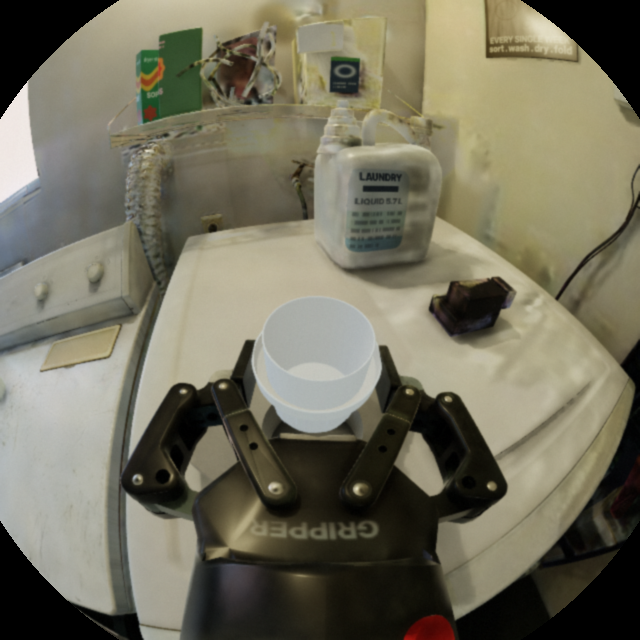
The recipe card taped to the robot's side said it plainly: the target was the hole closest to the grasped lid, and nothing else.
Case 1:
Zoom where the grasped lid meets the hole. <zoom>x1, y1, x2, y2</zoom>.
<zoom>180, 270, 480, 570</zoom>
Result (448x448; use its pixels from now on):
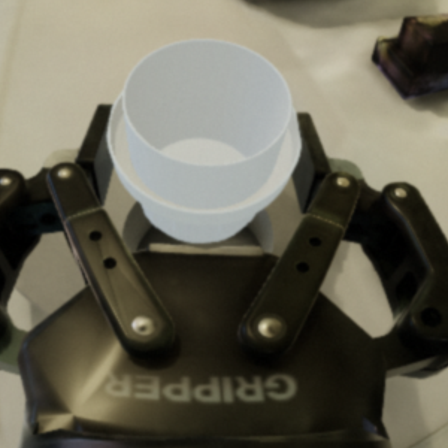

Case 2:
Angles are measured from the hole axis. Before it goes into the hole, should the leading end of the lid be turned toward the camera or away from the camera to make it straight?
toward

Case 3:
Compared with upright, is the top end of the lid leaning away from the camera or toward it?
toward

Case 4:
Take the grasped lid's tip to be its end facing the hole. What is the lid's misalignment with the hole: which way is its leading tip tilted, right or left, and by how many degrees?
Left, 3 degrees

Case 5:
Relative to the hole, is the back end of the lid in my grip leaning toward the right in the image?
Yes

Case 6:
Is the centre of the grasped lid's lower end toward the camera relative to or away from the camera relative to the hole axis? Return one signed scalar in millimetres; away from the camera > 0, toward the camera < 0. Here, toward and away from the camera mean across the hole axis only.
22.9

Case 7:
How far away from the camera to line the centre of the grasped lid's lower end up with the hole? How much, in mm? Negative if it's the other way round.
-22.9
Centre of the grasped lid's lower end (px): (199, 186)
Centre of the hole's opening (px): (197, 234)
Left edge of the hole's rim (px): (122, 235)
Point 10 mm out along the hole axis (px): (196, 224)
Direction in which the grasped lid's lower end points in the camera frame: [-0.06, 0.71, 0.70]
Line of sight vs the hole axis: 27°
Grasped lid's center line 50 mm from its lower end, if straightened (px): (197, 112)
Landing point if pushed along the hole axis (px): (199, 192)
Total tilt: 6°
